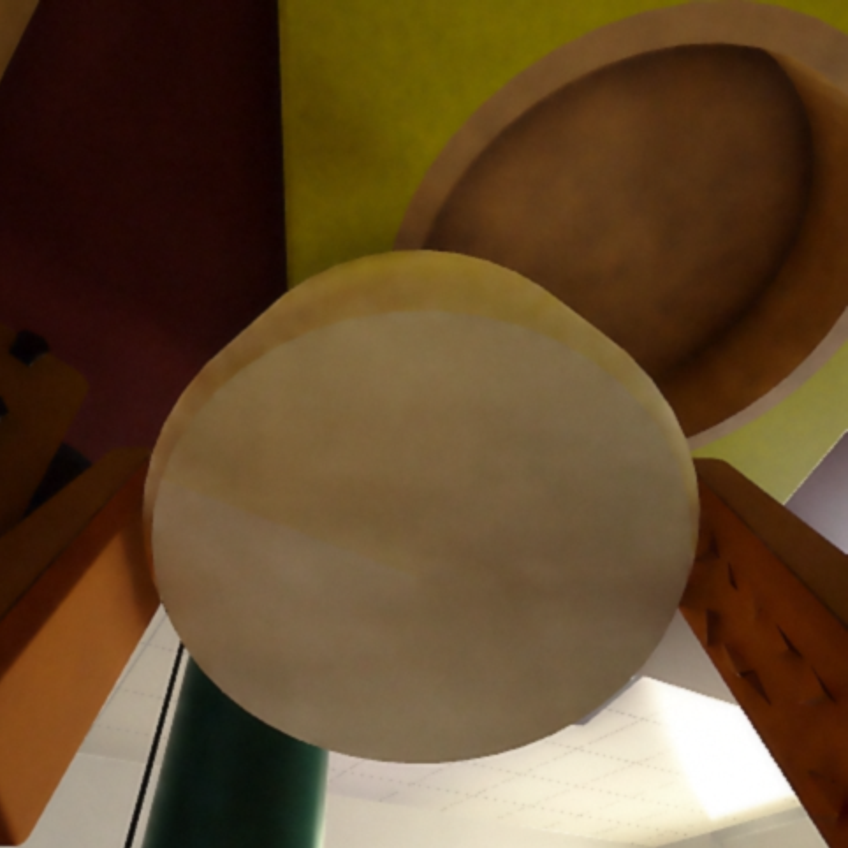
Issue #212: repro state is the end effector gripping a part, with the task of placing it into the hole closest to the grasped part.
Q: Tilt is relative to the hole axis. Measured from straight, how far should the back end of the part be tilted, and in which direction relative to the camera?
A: 20.1°, away from the camera
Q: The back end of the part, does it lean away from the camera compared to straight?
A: No
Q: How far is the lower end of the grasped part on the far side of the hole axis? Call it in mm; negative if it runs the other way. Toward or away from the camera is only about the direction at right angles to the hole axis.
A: 6
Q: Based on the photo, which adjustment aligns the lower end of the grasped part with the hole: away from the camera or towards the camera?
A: towards
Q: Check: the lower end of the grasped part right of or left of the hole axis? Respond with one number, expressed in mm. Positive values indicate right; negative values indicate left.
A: -30
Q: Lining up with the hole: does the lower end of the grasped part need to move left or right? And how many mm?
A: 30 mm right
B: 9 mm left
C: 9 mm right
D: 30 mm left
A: A
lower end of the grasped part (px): (415, 465)
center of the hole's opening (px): (630, 305)
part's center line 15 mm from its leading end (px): (417, 528)
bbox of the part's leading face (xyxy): [209, 250, 624, 628]
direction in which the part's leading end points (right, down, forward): [0.01, -0.40, 0.91]
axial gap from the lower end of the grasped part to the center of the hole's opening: 11 mm
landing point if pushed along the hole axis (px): (412, 408)
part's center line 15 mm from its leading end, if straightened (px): (420, 566)
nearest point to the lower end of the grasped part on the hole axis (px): (660, 360)
